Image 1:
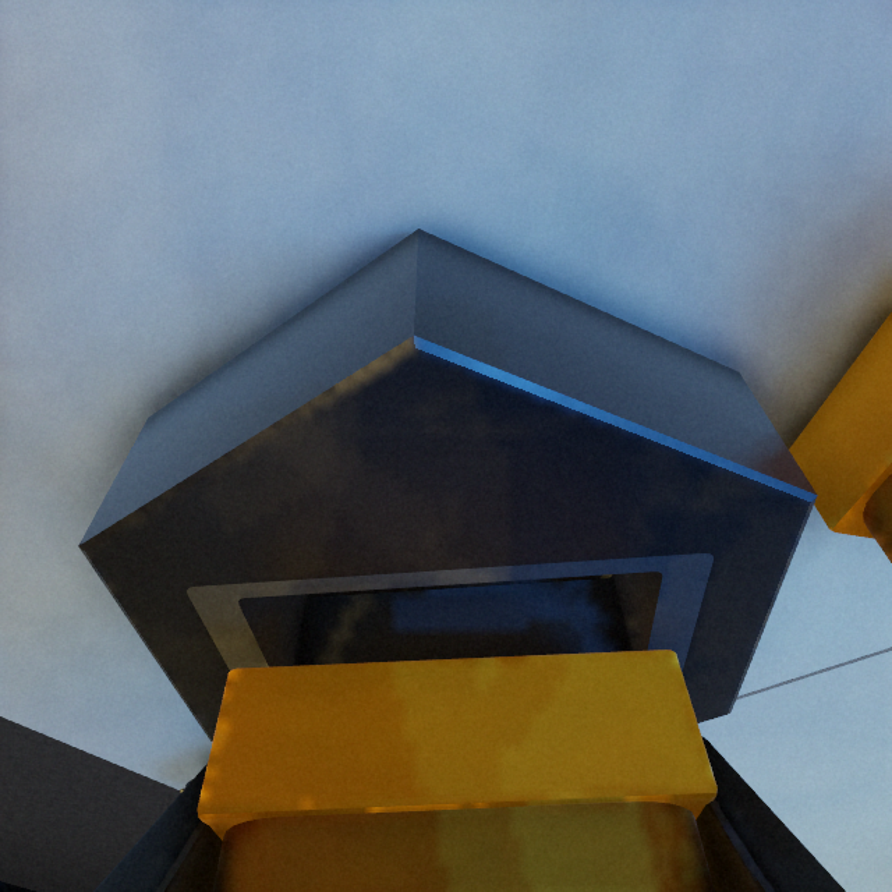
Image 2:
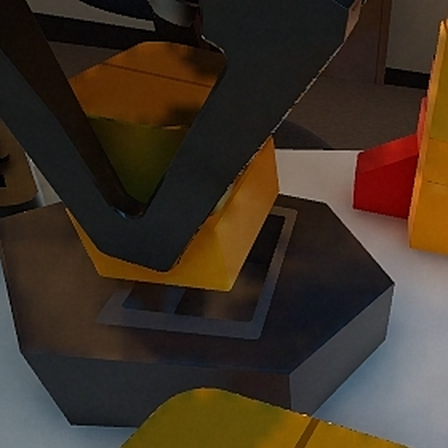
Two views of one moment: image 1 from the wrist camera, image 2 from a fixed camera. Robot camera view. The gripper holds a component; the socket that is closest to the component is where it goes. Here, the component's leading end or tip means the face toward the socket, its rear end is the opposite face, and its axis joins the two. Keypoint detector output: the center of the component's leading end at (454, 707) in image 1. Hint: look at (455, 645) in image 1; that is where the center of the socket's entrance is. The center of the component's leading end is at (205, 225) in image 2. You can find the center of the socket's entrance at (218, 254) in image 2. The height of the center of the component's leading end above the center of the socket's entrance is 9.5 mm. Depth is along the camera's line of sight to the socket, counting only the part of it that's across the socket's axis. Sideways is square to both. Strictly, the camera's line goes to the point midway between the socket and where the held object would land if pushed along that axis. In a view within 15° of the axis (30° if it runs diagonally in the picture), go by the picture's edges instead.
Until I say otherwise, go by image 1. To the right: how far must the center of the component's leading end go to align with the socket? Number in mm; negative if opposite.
0.3

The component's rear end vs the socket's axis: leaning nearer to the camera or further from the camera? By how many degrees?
further, 3 degrees

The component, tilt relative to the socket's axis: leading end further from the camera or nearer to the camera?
nearer

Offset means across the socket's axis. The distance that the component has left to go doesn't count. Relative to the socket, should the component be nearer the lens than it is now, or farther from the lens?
Nearer

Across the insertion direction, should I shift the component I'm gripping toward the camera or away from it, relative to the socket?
I should shift it toward the camera.

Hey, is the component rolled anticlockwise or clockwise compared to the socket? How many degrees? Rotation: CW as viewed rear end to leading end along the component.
clockwise, 3 degrees

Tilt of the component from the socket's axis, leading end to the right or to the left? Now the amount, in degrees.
left, 1 degree

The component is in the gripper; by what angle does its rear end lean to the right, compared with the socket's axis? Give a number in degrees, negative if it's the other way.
1

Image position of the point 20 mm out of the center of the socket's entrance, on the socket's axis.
(458, 771)

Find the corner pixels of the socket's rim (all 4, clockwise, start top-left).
(236, 598), (663, 571), (640, 685), (287, 705)

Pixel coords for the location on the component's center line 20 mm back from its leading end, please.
(460, 855)

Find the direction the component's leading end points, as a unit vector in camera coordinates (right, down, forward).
[-0.03, -0.69, 0.73]

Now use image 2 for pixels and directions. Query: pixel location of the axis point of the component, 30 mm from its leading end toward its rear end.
(177, 120)

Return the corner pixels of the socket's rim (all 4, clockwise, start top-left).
(192, 199), (286, 216), (250, 322), (119, 307)

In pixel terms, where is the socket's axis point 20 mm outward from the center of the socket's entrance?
(207, 195)

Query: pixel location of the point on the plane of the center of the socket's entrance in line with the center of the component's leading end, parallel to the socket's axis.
(210, 252)

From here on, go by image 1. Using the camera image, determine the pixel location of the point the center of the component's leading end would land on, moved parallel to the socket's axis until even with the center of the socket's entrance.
(453, 653)
